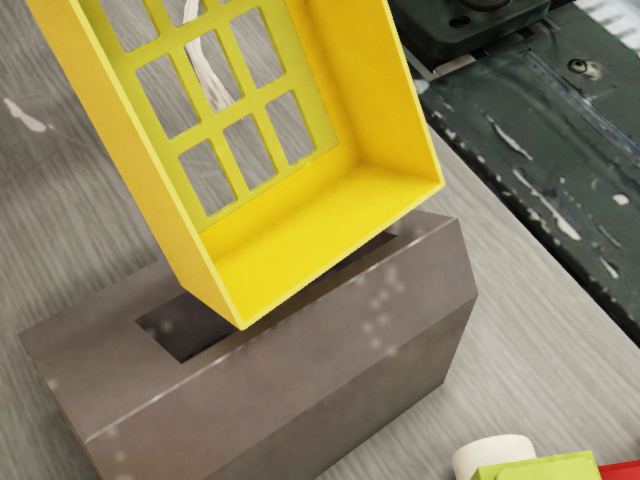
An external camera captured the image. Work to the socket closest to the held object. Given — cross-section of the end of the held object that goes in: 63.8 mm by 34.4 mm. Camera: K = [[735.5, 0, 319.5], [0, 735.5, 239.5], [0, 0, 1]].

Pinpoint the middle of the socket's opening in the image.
(264, 278)

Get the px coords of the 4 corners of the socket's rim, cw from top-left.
(132, 321), (325, 215), (399, 235), (181, 364)

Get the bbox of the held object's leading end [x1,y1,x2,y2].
[180, 164, 448, 332]

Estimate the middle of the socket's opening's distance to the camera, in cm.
20.3 cm

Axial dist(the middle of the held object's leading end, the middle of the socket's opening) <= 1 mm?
No

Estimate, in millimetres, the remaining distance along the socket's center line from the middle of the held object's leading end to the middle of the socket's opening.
12.0 mm

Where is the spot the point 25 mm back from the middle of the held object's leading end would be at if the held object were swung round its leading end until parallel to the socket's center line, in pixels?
(279, 145)

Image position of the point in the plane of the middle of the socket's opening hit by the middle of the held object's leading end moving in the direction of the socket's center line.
(327, 278)

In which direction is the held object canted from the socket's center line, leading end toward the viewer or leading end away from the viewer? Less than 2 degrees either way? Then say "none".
Away

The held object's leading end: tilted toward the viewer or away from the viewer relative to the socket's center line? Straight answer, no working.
Away

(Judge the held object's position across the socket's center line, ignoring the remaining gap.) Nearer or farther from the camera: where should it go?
farther

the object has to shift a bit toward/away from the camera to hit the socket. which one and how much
away, 14.4 mm

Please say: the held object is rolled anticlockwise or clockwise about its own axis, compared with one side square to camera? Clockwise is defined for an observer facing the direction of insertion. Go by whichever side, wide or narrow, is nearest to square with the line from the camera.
Anticlockwise

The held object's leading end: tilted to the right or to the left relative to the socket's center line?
Right

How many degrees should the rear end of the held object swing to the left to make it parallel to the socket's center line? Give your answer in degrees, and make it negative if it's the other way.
-3.6

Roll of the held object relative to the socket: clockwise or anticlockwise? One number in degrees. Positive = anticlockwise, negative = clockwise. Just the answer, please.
0.2

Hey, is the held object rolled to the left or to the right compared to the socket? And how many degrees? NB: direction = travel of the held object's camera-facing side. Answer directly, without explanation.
0.2 degrees right

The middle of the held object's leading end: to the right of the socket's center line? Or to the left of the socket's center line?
Right

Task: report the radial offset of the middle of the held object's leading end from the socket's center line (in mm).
21.3
